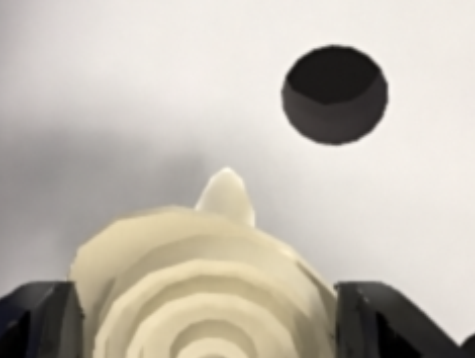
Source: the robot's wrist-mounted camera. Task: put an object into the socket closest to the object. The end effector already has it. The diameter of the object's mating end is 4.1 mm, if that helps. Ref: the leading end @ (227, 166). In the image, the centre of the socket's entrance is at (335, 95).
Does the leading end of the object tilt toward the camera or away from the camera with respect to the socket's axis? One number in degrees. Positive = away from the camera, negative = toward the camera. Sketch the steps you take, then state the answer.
If it were straight, the object would be seen about 23° from end-on
It's seen about 22° from end-on
Its rear end leans 23 - 22 = 1° toward the camera, so its leading end points away from the camera
So: 1

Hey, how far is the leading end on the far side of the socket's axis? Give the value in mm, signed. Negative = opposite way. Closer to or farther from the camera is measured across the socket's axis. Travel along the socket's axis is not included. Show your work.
Leading end at (227, 166), socket at (335, 95)
Gap along the axis ≈ 9.0 mm
Pushed straight in, it lands at (229, 130)
Its miss has a component of 31.7 px away from the camera
Scale that way ≈ 9.8 px/mm
Offset = 31.7 / 9.8 = 3.2 mm
So: 3.2
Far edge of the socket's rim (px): (335, 146)
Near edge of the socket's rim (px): (334, 44)
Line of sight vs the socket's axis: 21°
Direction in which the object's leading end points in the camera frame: [-0.01, -0.40, 0.92]
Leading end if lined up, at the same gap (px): (338, 131)
